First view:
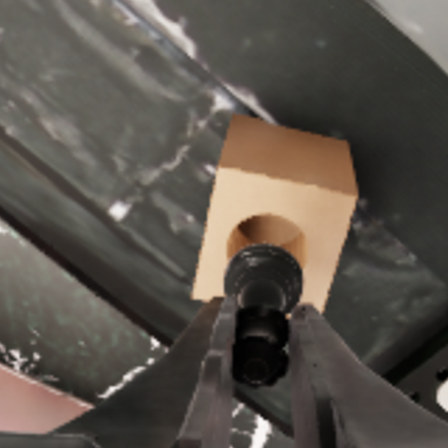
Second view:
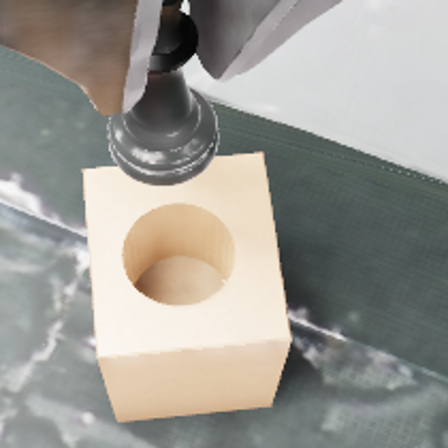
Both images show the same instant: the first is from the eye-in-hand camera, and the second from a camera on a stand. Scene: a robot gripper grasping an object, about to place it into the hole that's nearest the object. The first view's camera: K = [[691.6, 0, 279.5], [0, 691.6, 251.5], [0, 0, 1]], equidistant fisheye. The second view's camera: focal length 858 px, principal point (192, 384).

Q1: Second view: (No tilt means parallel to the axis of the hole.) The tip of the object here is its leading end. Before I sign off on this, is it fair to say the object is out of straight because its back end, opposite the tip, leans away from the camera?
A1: Yes
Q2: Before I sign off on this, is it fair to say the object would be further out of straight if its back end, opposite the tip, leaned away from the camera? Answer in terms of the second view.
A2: Yes
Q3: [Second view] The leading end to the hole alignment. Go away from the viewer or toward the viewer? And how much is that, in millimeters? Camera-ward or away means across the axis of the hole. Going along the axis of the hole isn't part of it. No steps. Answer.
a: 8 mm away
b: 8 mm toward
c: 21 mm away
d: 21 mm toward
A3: b
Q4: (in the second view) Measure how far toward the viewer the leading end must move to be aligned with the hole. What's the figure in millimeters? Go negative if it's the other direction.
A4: 8
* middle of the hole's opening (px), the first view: (267, 251)
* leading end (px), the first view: (263, 278)
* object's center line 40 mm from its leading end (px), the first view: (256, 372)
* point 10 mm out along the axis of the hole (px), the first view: (265, 268)
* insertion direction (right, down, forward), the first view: [0.02, -0.48, 0.88]
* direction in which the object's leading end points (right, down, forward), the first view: [0.02, -0.41, 0.91]
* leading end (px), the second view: (164, 142)
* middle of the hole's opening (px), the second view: (178, 253)
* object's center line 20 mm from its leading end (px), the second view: (157, 61)
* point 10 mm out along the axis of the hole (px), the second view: (177, 230)
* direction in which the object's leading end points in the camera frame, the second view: [0.02, 0.37, 0.93]
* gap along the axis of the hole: 29 mm
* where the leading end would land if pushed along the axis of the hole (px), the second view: (168, 220)
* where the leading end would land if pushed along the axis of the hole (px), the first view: (268, 226)
